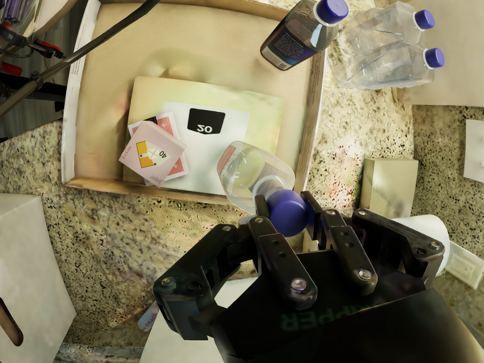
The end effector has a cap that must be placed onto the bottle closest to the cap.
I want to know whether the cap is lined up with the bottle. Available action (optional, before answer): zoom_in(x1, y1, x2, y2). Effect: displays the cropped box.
zoom_in(230, 150, 330, 250)
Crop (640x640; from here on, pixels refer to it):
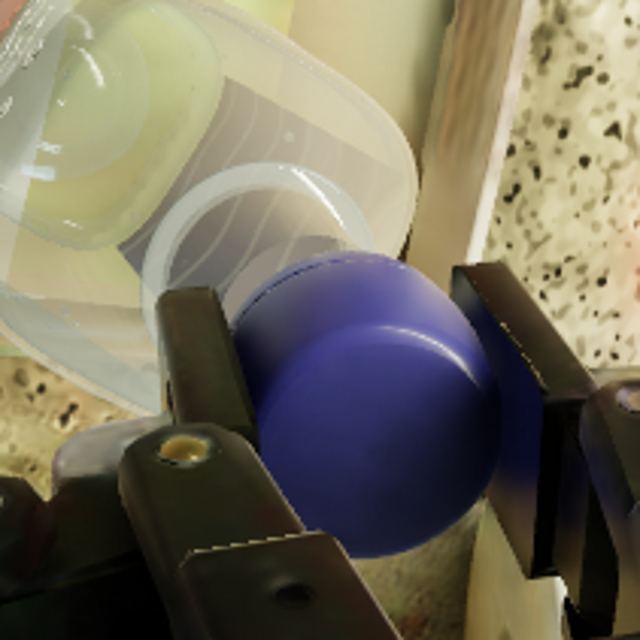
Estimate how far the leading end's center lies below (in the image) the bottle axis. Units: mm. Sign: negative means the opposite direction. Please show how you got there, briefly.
Leading end at [339, 363], bottle at [306, 326]
Gap along the axis ≈ 9.8 mm
Pushed straight on, it lands at [311, 336]
Its miss has a component of 10.6 px toward the bottom of the picture
Scale that way ≈ 7.67 px/mm
Offset = 10.6 / 7.67 = 1.4 mm
So: +1.4
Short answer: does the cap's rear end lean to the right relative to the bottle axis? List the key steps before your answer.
Leading end at [339, 363]
20 mm back along its center line: [372, 444]
If it were straight, that would be at [405, 427]
The difference has a component of 30.2 px to the left
At about 8.83 px/mm, that's 30.2 / 8.83 = 3.4 mm
Its rear end leans asin(3.4 / 20) = 10° that way, so its leading end points to the right
So: no
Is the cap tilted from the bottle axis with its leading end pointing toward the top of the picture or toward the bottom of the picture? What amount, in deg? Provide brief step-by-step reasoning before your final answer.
Leading end at [339, 363]
20 mm back along its center line: [372, 444]
If it were straight, that would be at [405, 427]
The difference has a component of 15.3 px toward the bottom of the picture
At about 8.75 px/mm, that's 15.3 / 8.75 = 1.7 mm
Its rear end leans asin(1.7 / 20) = 5° that way, so its leading end points toward the top of the picture
So: up, 5°
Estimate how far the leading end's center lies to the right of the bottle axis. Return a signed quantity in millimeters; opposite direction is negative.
+0.8
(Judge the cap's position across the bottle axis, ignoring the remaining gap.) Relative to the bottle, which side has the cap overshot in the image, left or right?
Right
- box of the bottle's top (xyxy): [217, 236, 391, 412]
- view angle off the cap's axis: 28°
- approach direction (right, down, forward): [-0.18, -0.24, 0.95]
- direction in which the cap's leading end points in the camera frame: [-0.01, -0.33, 0.95]
